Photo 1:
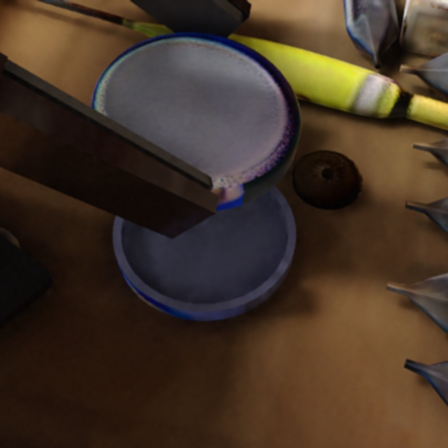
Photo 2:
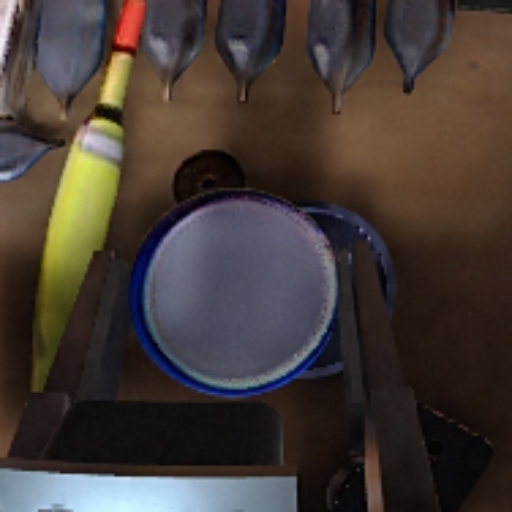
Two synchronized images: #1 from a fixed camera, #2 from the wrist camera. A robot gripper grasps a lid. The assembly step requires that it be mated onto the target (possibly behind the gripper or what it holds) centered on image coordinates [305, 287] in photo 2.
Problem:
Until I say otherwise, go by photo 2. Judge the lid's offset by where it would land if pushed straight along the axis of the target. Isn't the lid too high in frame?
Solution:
No
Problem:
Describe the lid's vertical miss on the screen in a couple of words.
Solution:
Too far down
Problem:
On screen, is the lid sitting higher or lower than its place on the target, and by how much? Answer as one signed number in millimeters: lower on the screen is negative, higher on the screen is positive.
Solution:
-3.6 mm
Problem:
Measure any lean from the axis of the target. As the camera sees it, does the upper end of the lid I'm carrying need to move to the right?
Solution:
No
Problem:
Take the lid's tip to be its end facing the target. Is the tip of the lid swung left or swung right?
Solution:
It's swung left.
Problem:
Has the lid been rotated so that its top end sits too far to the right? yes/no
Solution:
yes
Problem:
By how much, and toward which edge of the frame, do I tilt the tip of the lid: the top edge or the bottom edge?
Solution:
5° toward the top edge
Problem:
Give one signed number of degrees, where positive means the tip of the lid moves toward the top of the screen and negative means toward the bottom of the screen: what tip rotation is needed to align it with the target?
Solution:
5
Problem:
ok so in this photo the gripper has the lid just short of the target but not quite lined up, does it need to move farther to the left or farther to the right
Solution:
farther to the right
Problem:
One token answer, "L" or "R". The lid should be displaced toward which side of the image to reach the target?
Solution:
R
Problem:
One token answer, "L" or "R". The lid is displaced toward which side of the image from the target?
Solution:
L
